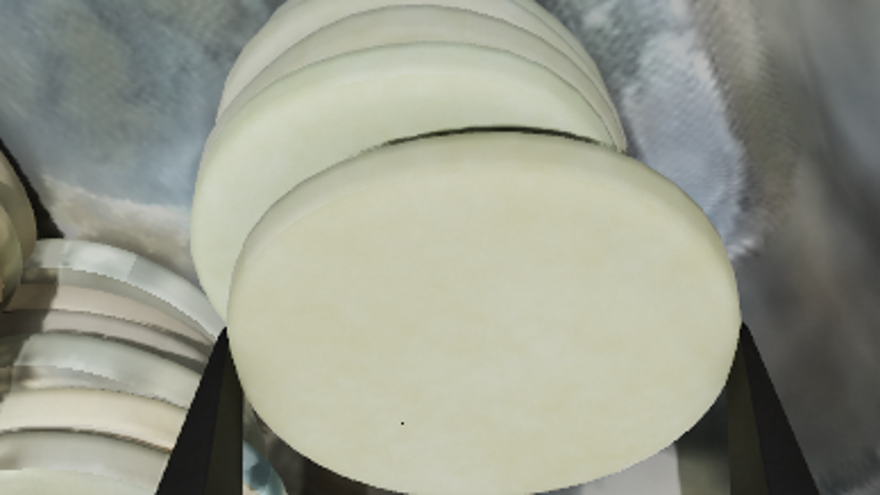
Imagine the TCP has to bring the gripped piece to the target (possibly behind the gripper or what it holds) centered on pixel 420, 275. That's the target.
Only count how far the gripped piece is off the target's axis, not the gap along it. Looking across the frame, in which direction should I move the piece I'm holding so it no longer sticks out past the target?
To the left.
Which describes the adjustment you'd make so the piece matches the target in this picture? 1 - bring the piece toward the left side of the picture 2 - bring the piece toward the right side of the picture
1
